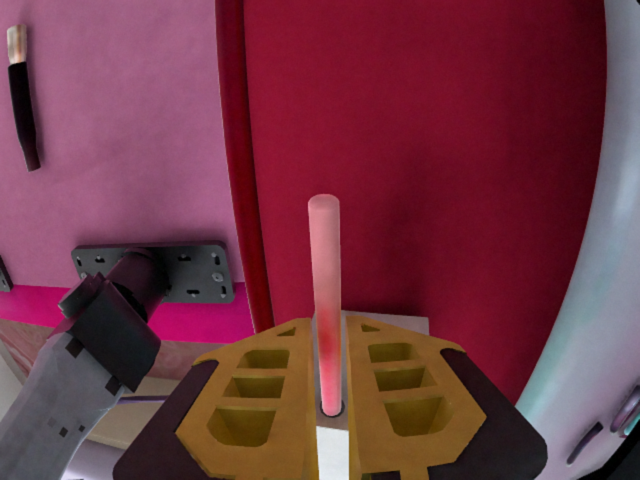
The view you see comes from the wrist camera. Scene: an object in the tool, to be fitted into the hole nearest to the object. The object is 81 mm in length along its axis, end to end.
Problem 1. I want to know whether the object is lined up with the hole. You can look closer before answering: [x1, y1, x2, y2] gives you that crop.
[280, 360, 380, 460]
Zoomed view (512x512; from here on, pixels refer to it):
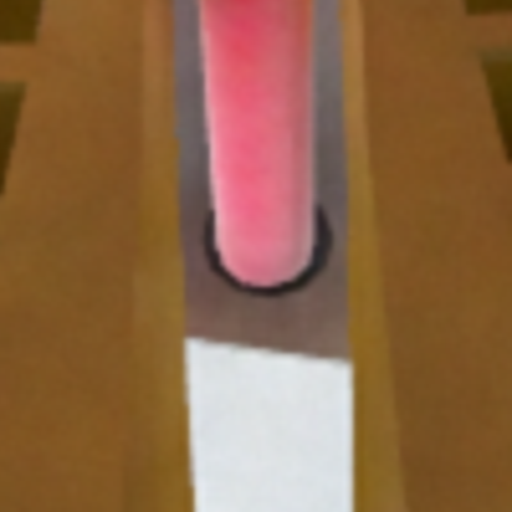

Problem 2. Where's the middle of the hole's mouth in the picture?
(267, 238)

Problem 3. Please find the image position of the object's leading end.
(265, 247)

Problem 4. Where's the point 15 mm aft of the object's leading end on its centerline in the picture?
(261, 129)

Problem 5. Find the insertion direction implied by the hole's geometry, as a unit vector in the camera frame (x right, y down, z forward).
[0.04, 0.89, 0.45]

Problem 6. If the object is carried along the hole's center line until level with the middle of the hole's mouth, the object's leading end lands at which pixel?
(266, 264)

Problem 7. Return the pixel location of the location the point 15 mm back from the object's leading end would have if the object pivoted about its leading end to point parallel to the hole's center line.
(262, 125)

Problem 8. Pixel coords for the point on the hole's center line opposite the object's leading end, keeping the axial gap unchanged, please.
(267, 221)

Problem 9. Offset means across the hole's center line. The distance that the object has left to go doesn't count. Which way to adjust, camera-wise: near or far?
Far.

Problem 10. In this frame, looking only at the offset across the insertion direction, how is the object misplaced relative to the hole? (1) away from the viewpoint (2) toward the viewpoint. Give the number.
2

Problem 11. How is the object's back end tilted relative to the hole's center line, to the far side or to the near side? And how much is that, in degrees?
1° to the near side
